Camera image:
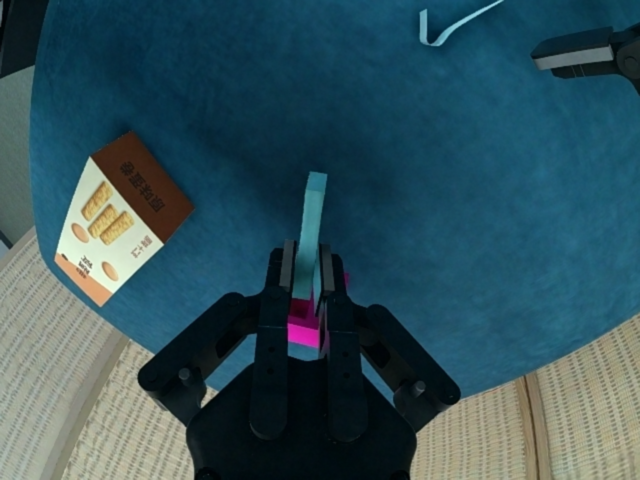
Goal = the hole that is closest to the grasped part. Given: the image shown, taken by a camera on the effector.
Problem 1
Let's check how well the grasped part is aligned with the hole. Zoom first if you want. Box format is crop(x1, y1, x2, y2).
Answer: crop(170, 180, 380, 390)
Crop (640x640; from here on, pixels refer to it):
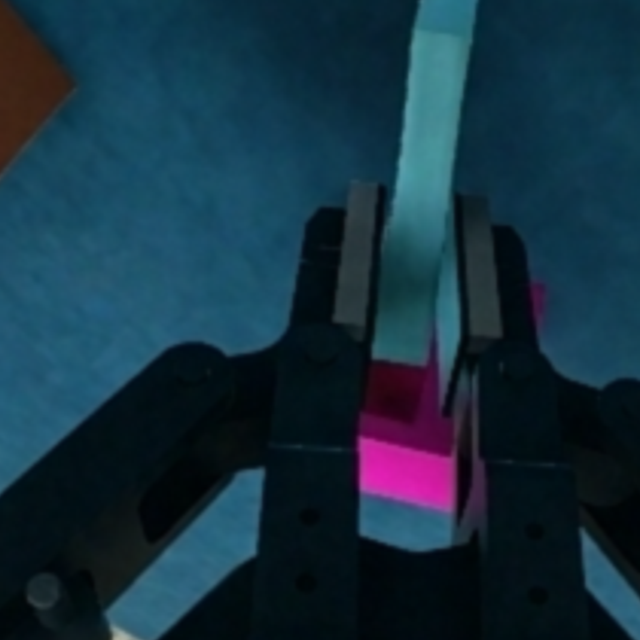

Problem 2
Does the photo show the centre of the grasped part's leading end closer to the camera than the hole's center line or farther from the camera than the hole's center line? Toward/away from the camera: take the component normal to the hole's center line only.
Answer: closer

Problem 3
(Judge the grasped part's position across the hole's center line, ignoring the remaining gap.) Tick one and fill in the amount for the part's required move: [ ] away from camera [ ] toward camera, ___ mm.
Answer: Away from camera, 9 mm

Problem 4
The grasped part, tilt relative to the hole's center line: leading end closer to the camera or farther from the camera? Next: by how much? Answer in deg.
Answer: 1° closer

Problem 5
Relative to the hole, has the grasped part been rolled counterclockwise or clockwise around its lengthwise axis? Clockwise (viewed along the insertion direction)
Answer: counterclockwise

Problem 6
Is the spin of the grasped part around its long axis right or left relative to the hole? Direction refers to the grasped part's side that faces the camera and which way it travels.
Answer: right

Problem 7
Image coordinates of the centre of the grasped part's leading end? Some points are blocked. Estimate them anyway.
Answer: x=393, y=325

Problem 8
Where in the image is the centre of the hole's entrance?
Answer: x=387, y=384

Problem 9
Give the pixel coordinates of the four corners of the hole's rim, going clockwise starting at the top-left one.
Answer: x=363, y=346, x=430, y=361, x=413, y=424, x=342, y=408

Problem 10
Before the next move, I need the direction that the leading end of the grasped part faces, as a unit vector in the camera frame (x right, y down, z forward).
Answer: [-0.14, 0.76, 0.63]

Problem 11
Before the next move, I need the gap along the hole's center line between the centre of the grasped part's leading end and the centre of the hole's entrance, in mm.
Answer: 32

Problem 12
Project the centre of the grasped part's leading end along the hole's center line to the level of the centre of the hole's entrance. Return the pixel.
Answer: x=383, y=413

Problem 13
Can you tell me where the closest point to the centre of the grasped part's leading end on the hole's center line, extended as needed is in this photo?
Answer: x=398, y=295
